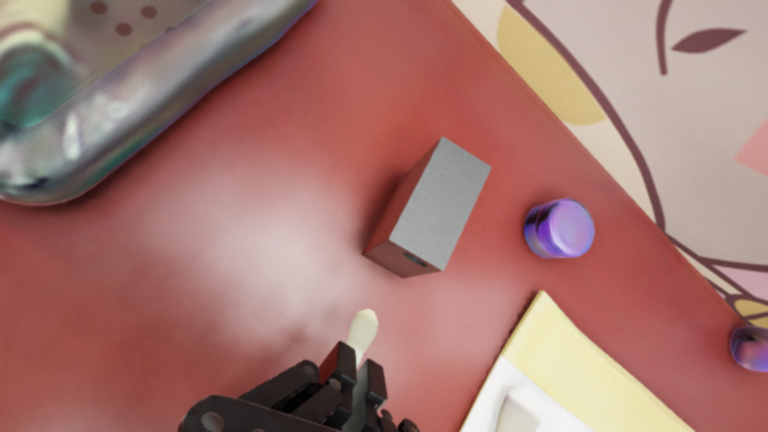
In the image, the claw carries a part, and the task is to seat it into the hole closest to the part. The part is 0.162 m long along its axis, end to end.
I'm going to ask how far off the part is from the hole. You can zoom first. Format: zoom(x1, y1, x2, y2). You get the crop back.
zoom(320, 210, 490, 380)
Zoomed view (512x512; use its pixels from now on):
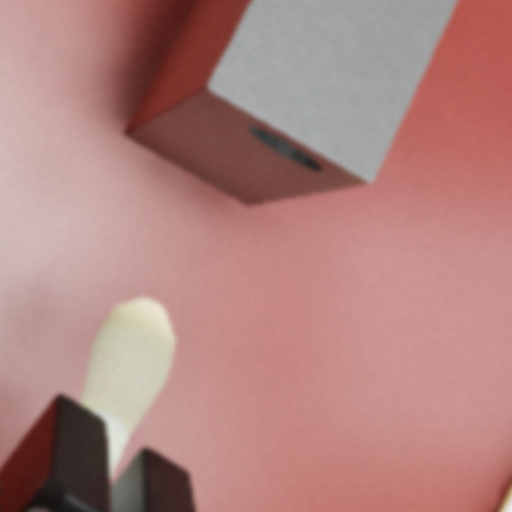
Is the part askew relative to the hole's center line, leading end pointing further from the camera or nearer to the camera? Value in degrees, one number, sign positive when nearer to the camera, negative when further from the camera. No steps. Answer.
-21
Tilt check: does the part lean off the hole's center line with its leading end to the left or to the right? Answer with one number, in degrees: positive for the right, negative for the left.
-5
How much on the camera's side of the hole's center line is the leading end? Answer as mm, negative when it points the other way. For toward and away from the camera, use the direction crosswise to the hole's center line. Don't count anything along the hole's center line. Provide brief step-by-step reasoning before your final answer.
Leading end at [152, 305], hole at [285, 149]
Gap along the axis ≈ 27.0 mm
Pushed straight in, it lands at [239, 134]
Its miss has a component of 7.3 px further from the camera
Scale that way ≈ 1.67 px/mm
Offset = 7.3 / 1.67 = 4.4 mm
Answer: -4.4
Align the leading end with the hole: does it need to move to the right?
Yes
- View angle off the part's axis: 65°
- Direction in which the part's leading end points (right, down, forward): [0.33, -0.71, 0.62]
